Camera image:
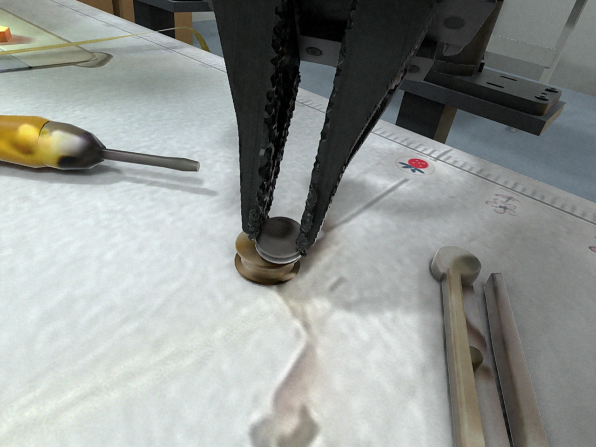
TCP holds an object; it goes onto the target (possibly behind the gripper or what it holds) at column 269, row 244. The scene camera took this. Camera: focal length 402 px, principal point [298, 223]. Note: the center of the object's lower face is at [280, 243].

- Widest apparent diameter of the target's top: 68 px
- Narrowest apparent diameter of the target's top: 42 px
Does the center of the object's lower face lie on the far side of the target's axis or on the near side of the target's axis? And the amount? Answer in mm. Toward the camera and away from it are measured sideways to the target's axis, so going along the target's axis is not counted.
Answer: 3.2 mm to the near side
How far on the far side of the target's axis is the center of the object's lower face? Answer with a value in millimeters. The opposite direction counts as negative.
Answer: -3.2
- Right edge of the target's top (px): [303, 248]
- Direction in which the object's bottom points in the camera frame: [-0.08, 0.65, 0.76]
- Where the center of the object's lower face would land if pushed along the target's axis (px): [279, 251]
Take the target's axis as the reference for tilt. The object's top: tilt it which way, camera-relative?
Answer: Away from the camera.
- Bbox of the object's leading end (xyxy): [255, 224, 305, 263]
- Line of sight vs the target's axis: 51°
